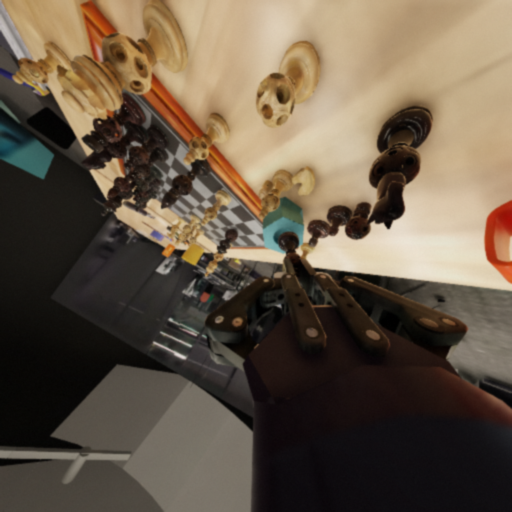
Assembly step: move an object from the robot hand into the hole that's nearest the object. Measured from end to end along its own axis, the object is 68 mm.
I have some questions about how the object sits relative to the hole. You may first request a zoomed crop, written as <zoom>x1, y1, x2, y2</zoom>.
<zoom>240, 190, 340, 290</zoom>
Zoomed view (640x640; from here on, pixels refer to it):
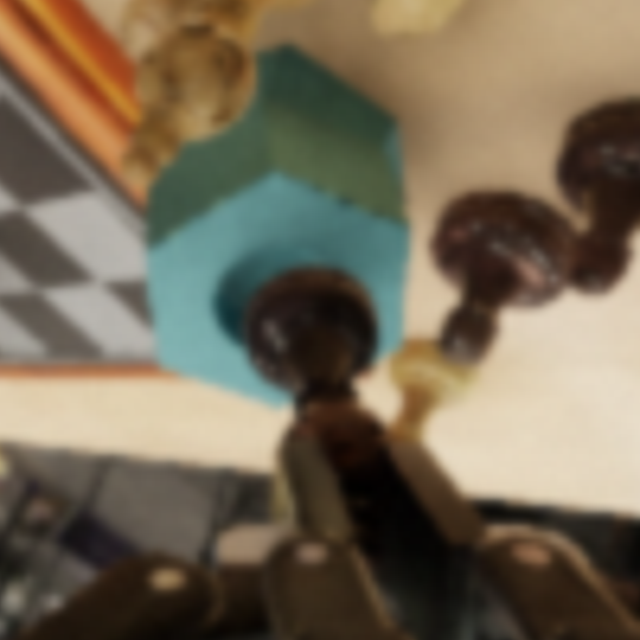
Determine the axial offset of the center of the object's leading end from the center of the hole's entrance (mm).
15
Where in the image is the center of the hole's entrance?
(277, 302)
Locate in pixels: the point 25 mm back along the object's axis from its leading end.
(323, 396)
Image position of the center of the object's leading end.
(307, 321)
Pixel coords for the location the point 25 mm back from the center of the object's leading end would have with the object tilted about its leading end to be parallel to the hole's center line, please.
(321, 399)
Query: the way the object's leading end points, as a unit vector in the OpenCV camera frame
[0.04, -0.65, 0.76]
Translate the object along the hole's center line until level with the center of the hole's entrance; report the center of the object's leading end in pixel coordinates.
(300, 280)
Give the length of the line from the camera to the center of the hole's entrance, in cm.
22.7 cm
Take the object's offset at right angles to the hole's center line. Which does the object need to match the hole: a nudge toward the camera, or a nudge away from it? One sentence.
It needs a nudge away from the camera.
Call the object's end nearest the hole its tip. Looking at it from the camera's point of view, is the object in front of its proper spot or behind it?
front
